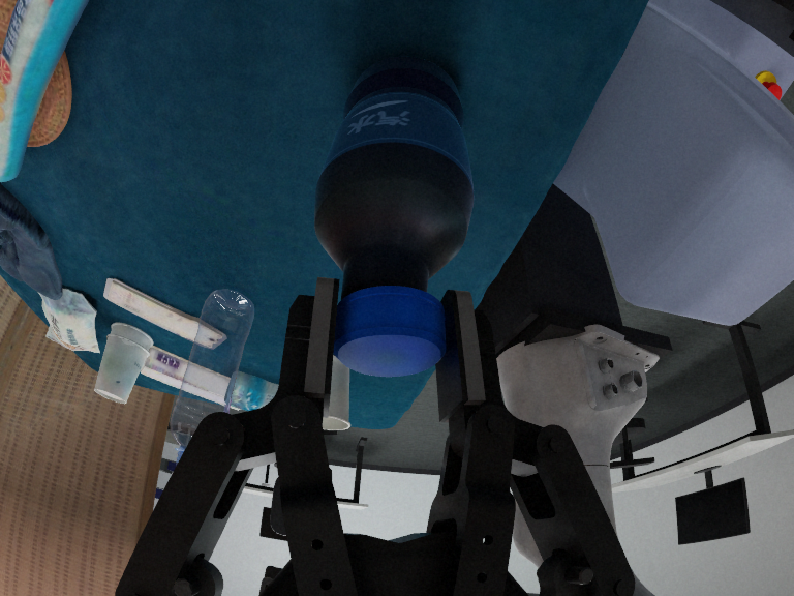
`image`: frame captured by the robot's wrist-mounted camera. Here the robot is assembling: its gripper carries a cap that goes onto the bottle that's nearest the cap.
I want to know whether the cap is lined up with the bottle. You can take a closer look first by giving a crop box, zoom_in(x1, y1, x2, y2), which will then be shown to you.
zoom_in(300, 190, 510, 400)
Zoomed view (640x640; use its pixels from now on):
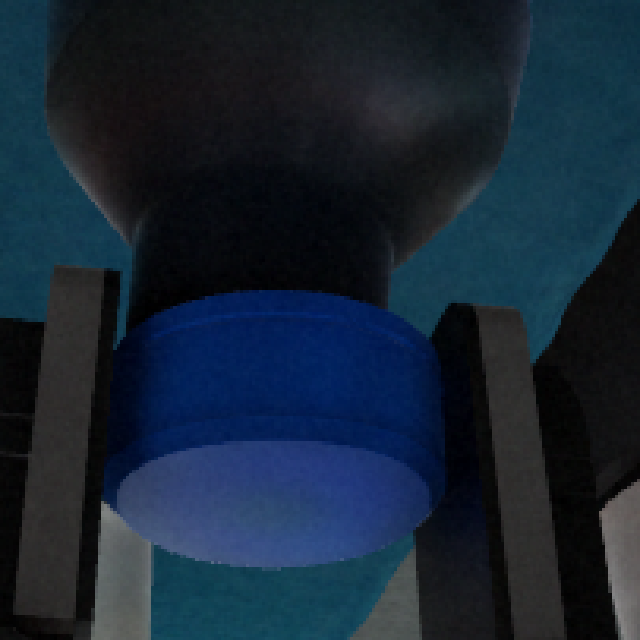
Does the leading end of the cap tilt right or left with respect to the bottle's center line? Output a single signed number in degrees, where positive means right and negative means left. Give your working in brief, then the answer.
Leading end at (274, 379)
10 mm back along its center line: (275, 465)
If it were straight, that would be at (267, 465)
The difference has a component of 8.7 px right
At about 10.08 px/mm, that's 8.7 / 10.08 = 0.9 mm
Its back end leans asin(0.9 / 10) = 5° that way, so its leading end points left
Answer: -5
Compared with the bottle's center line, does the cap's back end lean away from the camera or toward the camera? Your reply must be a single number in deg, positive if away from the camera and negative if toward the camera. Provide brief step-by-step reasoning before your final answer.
If it were straight, the cap would be seen about 59° from end-on
It's seen about 59° from end-on
Its back end leans 59 - 59 = 0°
Answer: 0
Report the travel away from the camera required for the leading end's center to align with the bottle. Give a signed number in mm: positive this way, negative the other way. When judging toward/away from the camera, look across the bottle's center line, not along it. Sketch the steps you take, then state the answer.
Leading end at (274, 379), bottle at (252, 360)
Gap along the axis ≈ 3.3 mm
Pushed straight on, it lands at (276, 353)
Its miss has a component of 9.9 px toward the camera
Scale that way ≈ 5.03 px/mm
Offset = 9.9 / 5.03 = 2.0 mm
Answer: 2.0
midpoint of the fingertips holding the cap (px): (275, 381)
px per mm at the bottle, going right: 9.4
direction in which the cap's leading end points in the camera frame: [-0.02, -0.83, 0.56]
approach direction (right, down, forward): [0.06, -0.83, 0.55]
